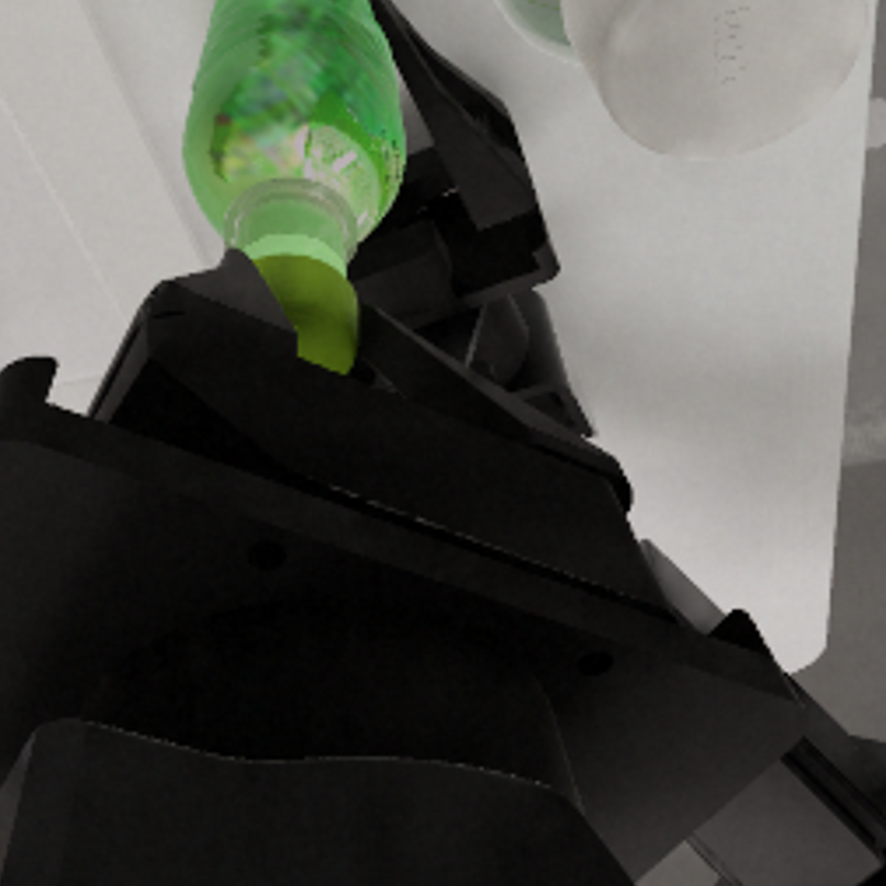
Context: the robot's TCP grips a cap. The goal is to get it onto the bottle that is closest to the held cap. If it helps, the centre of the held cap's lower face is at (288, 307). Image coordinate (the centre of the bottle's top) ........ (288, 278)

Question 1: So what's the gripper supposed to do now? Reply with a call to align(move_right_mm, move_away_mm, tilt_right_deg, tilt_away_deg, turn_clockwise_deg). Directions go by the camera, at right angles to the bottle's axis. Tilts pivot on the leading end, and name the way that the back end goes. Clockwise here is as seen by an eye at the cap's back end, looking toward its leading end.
align(-0.3, -2.0, 1, 0, 0)
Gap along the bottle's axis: 7.2 mm
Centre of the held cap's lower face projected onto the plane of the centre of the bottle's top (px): (289, 285)
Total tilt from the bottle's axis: 1 degree
